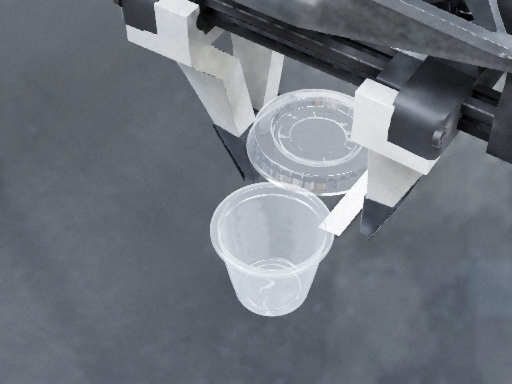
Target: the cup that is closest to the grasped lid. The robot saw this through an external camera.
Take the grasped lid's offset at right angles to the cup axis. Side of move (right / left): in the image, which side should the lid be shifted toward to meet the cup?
Left
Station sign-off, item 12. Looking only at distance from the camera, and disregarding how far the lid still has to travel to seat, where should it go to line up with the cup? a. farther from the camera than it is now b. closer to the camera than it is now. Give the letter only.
b
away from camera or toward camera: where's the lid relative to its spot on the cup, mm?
away from camera, 8 mm
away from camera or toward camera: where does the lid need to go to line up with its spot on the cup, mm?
toward camera, 8 mm
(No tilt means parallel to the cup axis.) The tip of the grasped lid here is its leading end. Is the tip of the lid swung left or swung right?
It's swung left.
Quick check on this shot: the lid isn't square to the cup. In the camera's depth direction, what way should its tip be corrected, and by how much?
Away from the camera, 3°
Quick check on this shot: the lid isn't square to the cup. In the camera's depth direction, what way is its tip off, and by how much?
Toward the camera, 3°
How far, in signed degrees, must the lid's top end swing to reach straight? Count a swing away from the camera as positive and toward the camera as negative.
-3°
